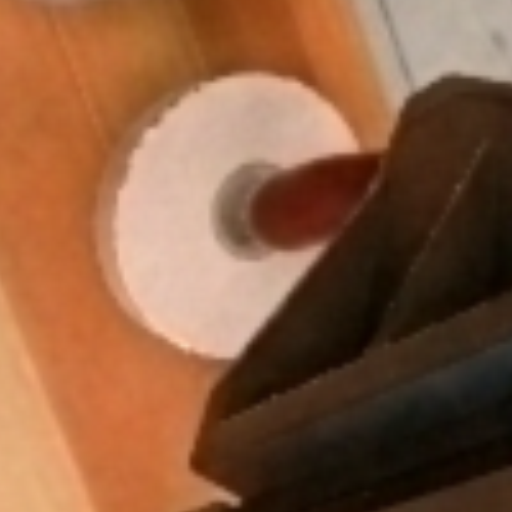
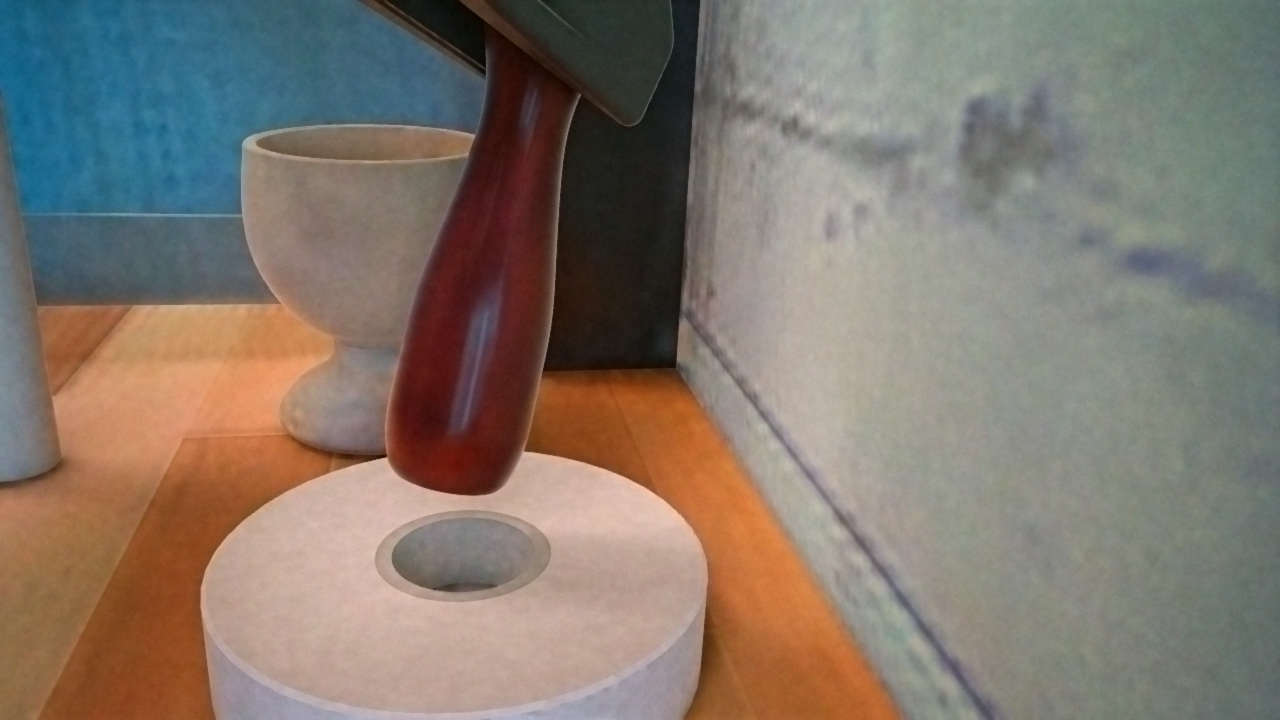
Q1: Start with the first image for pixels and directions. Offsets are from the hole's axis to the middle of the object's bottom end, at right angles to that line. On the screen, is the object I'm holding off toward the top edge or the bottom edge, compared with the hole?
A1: bottom

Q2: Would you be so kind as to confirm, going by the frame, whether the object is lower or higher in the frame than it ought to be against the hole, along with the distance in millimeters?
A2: Lower, 0.8 mm

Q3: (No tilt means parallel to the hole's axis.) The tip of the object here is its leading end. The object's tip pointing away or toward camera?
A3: toward

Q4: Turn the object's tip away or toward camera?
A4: away

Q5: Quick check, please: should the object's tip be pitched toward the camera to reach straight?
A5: No

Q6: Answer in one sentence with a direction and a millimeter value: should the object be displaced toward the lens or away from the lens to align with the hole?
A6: It should be displaced 2.0 mm away from the lens.

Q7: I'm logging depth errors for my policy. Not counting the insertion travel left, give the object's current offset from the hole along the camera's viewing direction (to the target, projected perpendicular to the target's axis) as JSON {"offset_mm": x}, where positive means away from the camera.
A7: {"offset_mm": -2.0}

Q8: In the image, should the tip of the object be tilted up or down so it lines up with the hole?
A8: up

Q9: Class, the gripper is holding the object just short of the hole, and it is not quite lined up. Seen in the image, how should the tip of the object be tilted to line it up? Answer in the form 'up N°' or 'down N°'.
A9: up 14.7°
